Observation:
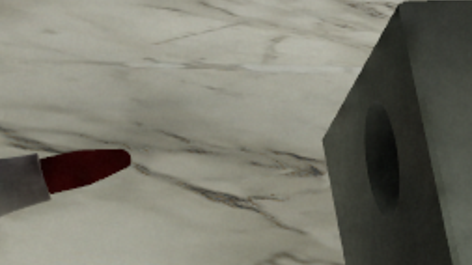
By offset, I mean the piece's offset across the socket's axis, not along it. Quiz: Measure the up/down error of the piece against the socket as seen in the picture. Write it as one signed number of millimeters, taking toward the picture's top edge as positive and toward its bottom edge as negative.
+2.8 mm
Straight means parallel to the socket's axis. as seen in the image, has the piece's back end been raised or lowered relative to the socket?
it's been lowered.
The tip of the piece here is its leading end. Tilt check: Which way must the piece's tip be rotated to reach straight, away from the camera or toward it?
The tip must be rotated 5° away from the camera.
